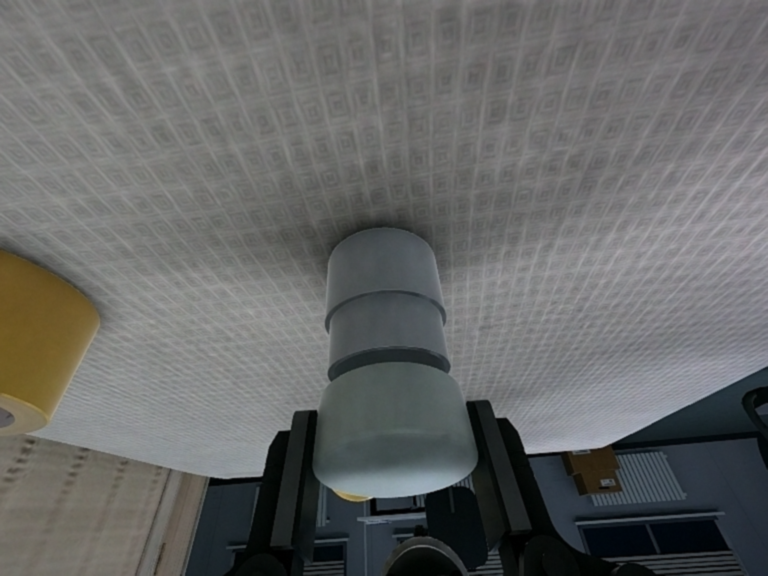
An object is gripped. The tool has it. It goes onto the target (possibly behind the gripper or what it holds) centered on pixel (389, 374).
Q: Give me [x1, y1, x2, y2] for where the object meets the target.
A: [310, 290, 550, 530]
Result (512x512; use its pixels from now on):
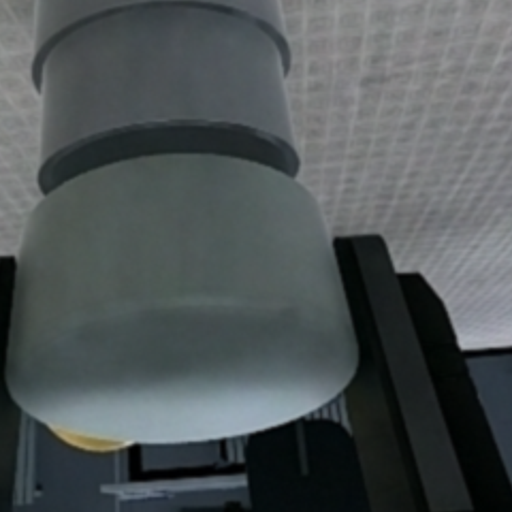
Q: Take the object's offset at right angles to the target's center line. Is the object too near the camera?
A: No
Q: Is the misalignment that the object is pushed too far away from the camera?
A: Yes
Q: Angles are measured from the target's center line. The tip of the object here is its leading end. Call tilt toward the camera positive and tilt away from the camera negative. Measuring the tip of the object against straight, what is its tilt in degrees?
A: -12°
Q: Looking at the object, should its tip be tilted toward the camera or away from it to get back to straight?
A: toward
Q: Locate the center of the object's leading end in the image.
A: (173,244)
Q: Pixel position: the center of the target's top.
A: (169,179)
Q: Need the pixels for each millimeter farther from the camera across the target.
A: 2.2
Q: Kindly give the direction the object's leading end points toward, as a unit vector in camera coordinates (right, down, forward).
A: [-0.05, -0.66, 0.75]
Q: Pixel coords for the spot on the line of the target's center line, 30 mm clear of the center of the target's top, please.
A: (182,374)
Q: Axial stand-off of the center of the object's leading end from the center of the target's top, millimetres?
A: 9.7 mm
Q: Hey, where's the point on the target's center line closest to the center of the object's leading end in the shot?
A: (173,236)
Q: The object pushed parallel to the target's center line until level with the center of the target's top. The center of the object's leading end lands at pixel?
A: (169,189)
